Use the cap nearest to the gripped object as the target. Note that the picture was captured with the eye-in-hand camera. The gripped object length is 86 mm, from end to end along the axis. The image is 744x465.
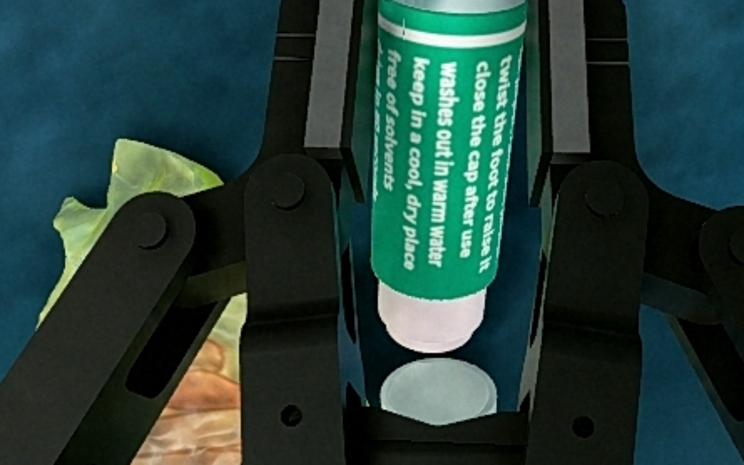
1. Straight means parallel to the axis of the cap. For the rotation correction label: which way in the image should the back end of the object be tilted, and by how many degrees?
Left, 4°

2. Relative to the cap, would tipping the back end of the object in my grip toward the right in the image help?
No

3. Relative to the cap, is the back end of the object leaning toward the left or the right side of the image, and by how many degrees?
Toward the right side, 4 degrees

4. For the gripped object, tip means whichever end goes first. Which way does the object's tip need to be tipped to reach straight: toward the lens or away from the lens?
Toward the lens, by 6°.

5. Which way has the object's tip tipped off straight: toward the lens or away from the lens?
Away from the lens, by 6°.

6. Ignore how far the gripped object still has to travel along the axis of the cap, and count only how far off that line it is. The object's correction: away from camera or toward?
Away from the camera.

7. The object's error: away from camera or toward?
Toward the camera.

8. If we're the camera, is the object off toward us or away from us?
toward us

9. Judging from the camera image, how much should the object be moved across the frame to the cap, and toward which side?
1.7 mm toward the right

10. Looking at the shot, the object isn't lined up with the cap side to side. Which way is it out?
Left
